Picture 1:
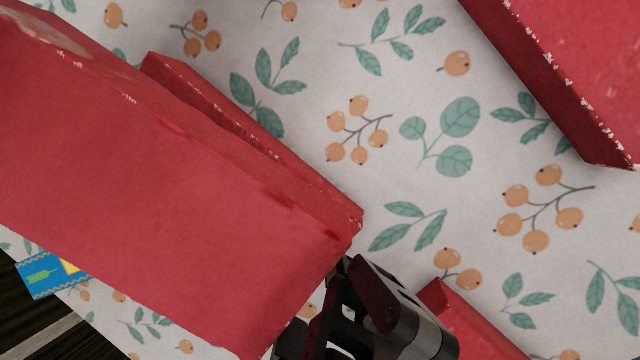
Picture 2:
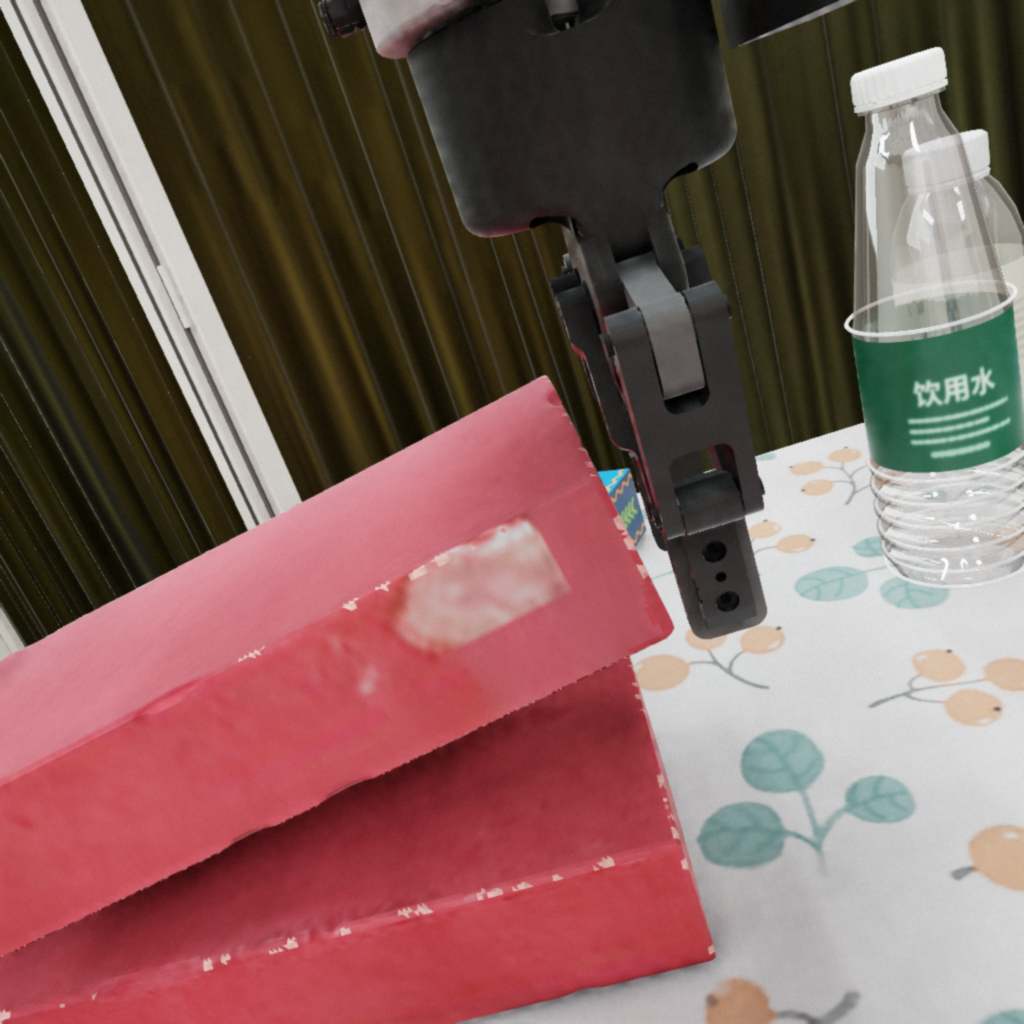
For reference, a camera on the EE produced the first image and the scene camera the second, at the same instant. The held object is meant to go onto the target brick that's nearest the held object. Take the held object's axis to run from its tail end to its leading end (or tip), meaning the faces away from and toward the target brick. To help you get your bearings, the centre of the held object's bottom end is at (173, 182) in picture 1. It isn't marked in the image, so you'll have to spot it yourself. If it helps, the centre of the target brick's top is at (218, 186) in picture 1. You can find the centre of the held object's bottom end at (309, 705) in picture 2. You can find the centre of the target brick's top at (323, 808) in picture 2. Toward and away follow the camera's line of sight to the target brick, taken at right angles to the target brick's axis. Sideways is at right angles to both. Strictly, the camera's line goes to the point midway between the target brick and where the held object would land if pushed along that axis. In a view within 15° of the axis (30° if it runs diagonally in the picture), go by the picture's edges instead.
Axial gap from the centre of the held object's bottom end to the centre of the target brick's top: 43.9 mm
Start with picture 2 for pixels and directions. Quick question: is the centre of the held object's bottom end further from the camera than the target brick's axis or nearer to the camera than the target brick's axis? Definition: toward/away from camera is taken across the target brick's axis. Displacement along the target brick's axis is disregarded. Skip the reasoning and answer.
Nearer
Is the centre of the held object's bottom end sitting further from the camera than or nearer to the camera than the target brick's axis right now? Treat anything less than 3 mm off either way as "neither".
Nearer
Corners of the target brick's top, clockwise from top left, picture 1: (147, 47), (363, 227), (283, 314), (94, 152)
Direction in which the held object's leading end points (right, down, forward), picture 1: [0.06, -0.27, 0.96]
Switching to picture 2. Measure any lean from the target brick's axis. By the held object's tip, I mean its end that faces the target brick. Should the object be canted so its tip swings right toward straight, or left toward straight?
Left
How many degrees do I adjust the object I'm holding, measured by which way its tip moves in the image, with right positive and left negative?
-9°
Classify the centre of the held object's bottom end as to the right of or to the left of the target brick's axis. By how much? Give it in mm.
Right, 10.8 mm
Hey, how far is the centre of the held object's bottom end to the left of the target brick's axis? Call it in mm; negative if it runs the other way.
-10.8
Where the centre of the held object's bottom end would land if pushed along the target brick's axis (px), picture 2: (358, 806)
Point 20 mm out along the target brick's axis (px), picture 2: (301, 764)
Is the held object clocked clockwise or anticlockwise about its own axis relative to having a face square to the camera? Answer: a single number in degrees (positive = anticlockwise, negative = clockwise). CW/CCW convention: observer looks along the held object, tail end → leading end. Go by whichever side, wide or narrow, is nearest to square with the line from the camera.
-26
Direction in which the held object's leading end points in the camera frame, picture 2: [0.46, 0.82, 0.35]
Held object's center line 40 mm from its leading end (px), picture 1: (136, 201)
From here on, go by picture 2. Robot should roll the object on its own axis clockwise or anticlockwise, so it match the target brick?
clockwise
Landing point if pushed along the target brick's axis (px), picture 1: (208, 173)
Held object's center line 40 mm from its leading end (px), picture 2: (240, 611)
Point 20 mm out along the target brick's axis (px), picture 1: (205, 191)
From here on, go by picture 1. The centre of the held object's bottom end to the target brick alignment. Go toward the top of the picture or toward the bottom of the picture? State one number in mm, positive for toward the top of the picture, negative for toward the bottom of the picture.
-13.8
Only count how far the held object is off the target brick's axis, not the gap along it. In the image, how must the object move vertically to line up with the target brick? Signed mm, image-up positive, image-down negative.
-13.8 mm
